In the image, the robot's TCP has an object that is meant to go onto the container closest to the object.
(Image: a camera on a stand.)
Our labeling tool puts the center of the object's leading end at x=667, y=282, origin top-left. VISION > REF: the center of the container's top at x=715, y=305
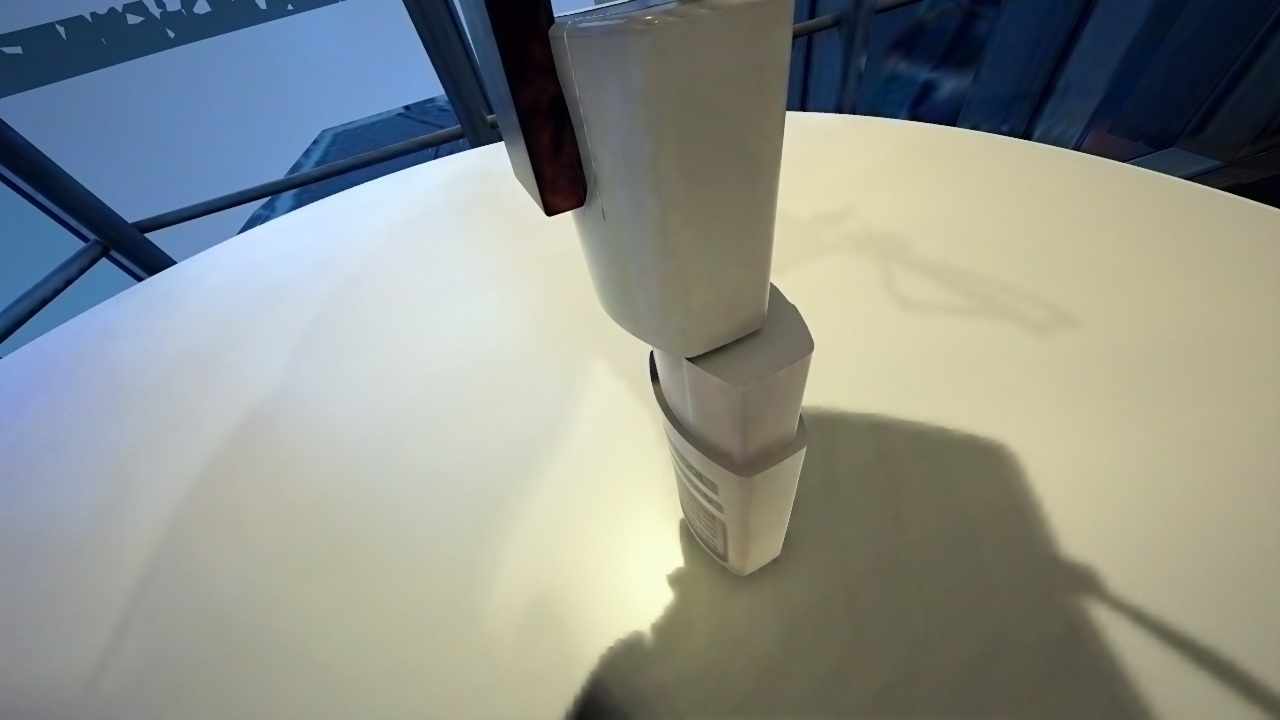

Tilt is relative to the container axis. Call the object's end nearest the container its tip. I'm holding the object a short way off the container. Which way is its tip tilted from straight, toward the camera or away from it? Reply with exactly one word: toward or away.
toward

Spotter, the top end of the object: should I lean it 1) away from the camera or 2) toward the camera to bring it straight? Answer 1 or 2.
2

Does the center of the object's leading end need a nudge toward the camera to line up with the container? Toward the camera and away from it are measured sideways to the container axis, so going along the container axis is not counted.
yes

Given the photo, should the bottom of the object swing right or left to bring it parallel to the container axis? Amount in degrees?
1 degree right
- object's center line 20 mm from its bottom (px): x=655, y=185
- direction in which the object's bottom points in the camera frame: [0.15, 0.72, 0.68]
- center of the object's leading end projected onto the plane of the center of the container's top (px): x=668, y=290
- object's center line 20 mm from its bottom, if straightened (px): x=653, y=189
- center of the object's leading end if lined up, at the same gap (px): x=715, y=297
